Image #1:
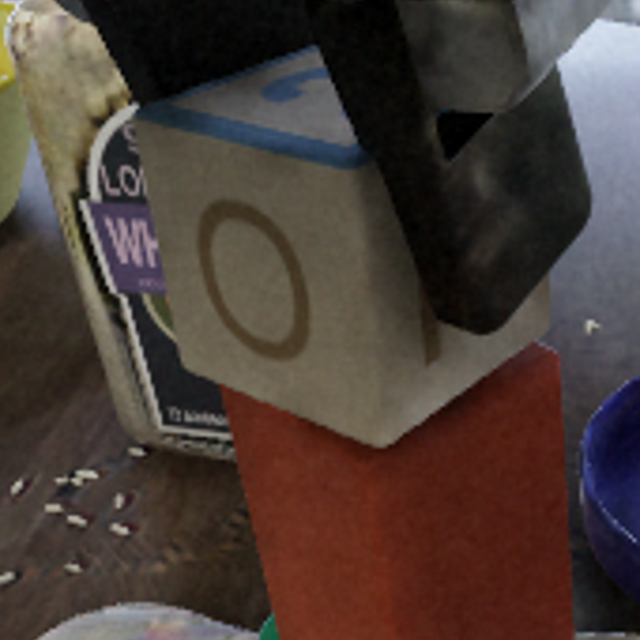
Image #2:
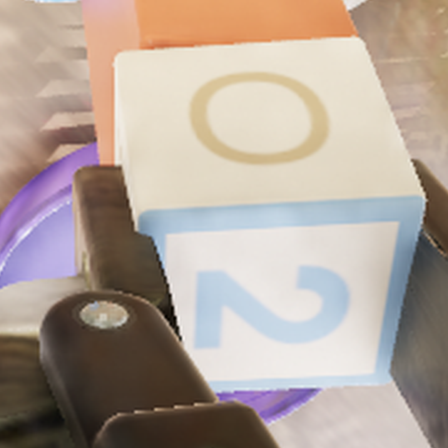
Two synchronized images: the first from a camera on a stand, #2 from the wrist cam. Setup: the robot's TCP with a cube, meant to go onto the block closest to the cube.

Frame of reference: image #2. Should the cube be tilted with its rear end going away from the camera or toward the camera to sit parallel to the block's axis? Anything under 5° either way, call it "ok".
ok

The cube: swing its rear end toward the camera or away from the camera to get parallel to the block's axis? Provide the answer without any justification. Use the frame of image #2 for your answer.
Toward

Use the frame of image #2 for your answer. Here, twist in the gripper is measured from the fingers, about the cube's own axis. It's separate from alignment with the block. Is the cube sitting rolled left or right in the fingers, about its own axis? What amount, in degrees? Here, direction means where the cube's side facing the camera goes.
Left, 2.8°

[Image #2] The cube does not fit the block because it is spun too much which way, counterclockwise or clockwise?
counterclockwise

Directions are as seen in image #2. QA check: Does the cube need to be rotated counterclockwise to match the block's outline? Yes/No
No

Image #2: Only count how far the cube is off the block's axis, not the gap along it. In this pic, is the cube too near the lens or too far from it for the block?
Too near

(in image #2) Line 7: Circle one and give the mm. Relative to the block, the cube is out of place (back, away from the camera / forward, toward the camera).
Forward, toward the camera, 3 mm

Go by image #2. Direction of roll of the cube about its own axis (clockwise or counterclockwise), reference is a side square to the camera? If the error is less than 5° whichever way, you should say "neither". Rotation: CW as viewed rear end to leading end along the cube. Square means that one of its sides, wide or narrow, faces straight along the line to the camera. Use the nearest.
Clockwise
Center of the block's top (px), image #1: [385, 356]
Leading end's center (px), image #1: [370, 351]
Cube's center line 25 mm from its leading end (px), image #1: [346, 141]
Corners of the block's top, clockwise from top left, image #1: [209, 363], [403, 270], [565, 349], [361, 467]
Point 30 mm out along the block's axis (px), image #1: [350, 112]
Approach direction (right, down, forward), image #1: [0.07, 0.83, 0.55]
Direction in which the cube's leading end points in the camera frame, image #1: [0.05, 0.86, 0.51]
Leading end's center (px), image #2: [231, 135]
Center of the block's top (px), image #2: [232, 141]
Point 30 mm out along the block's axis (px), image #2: [271, 296]
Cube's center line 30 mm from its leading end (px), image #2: [272, 303]
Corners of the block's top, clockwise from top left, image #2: [142, 36], [373, 58], [313, 236], [103, 216]
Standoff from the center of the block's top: 2 mm
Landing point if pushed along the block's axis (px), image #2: [228, 124]
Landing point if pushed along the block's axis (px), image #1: [372, 369]
